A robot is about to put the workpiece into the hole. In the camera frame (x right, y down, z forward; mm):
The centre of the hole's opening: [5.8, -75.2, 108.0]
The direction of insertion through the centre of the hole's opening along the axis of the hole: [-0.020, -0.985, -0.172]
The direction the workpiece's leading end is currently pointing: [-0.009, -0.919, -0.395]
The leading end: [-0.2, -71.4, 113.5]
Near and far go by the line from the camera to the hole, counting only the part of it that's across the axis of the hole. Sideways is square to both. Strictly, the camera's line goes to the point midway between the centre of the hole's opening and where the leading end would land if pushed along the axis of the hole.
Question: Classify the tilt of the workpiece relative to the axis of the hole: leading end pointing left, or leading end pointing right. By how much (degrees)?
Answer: 1° right
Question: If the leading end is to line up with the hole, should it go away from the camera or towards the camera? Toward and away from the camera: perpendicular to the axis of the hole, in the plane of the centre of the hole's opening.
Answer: Towards
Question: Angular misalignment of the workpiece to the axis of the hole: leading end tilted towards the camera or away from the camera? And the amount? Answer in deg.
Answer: 13° towards
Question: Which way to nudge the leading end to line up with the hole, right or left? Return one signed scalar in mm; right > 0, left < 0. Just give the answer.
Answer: 6.2
